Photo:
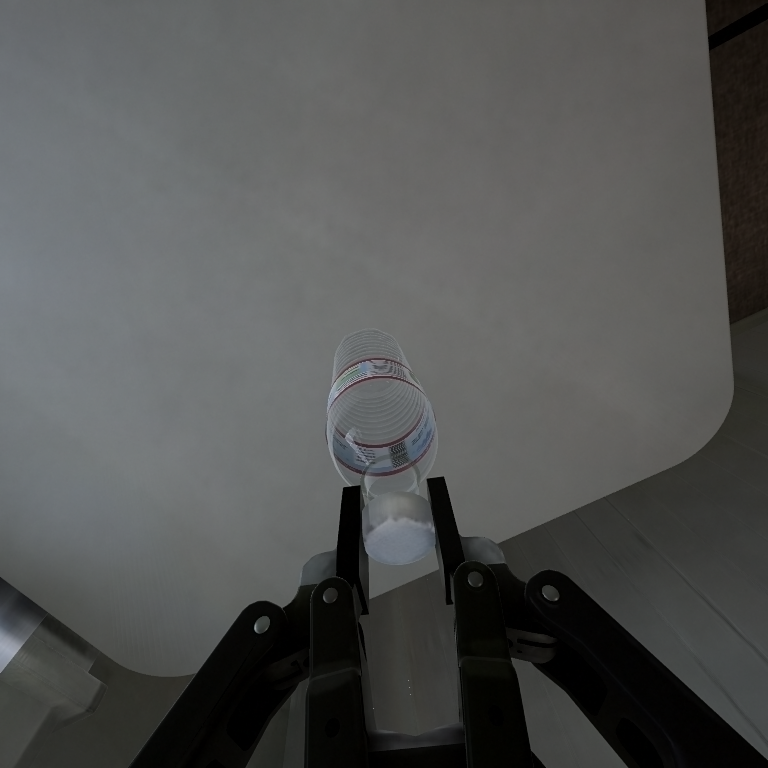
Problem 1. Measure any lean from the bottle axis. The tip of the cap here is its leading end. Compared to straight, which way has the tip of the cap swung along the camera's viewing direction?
Toward the camera
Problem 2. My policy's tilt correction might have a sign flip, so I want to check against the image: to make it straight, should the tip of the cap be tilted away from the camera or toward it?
The tip should be tilted away from the camera.
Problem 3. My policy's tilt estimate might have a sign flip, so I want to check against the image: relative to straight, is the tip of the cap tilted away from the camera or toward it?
The tip is tilted toward the camera.
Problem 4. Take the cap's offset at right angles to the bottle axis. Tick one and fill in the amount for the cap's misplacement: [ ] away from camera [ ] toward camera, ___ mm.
Toward camera, 2.0 mm
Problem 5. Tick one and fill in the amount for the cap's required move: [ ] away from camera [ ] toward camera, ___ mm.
Away from camera, 2.0 mm
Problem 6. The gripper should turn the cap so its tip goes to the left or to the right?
So the tip goes to the left.
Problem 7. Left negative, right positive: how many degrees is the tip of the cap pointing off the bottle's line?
4°
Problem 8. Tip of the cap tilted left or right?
Right
